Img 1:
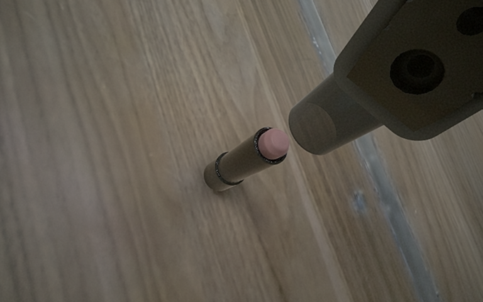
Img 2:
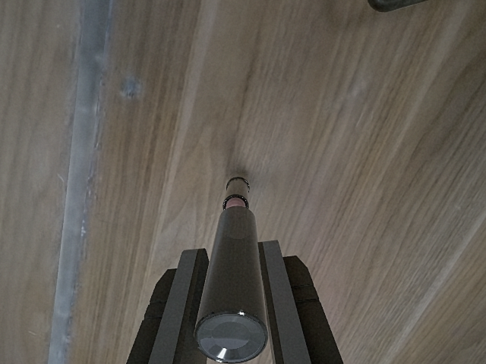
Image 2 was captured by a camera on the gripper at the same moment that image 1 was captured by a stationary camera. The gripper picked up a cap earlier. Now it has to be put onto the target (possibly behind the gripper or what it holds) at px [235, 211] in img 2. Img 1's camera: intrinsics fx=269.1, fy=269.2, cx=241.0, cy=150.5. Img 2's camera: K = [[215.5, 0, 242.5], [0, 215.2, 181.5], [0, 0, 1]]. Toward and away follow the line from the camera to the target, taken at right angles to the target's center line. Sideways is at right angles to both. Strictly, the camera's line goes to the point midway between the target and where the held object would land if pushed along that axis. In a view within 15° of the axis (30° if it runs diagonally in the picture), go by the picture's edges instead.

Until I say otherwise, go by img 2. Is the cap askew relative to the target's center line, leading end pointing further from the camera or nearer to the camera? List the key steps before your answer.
Leading end at (237, 223)
50 mm back along its center line: (232, 315)
If it were straight, that would be at (230, 305)
The difference has a component of 11.1 px further from the camera
At about 3.08 px/mm, that's 11.1 / 3.08 = 3.6 mm
Its rear end leans asin(3.6 / 50) = 4° that way, so its leading end points nearer to the camera
Answer: Nearer

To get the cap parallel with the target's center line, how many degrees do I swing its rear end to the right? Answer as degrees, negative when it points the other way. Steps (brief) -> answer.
Leading end at (237, 223)
50 mm back along its center line: (232, 315)
If it were straight, that would be at (230, 305)
The difference has a component of 2.7 px to the right
At about 3.76 px/mm, that's 2.7 / 3.76 = 0.7 mm
Its rear end leans asin(0.7 / 50) = 1° that way, so its leading end points to the left
Answer: -1

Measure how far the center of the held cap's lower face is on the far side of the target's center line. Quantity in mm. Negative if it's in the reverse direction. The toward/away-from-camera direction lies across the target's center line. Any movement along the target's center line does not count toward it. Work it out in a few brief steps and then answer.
Img 2: leading end at (237, 223), target at (235, 211)
Img 1: leading end at (313, 127), target at (280, 139)
Let g be the gap along the axis, d the offset away from img 2's camera, and s the offset to the right in img 2
s ≈ 1.7 mm
In img 2 it looks 5.6 mm out along the axis: 0.38 g + 0.93 d - 0.02 s = 5.6
In img 1 it looks 10.8 mm out along the axis: 0.63 g + 0.02 d - 0.78 s = 10.8
Solving: g = 19.3 mm, d = -1.8 mm
Answer: -1.8

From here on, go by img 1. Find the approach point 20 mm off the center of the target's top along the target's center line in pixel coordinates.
(315, 120)

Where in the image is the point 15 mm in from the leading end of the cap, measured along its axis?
(347, 104)

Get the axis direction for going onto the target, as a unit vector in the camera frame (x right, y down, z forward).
[-0.42, 0.28, 0.86]

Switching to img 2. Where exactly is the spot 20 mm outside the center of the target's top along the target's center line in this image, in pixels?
(233, 226)

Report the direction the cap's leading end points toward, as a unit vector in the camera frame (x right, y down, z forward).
[0.00, -0.32, 0.95]

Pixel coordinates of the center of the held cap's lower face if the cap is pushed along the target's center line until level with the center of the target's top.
(238, 208)

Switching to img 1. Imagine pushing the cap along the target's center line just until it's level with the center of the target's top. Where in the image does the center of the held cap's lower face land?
(280, 145)

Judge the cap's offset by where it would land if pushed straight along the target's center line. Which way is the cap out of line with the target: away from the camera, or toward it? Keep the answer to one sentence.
It is out of line toward the camera.

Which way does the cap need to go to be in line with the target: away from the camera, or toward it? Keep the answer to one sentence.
It needs to go away from the camera.
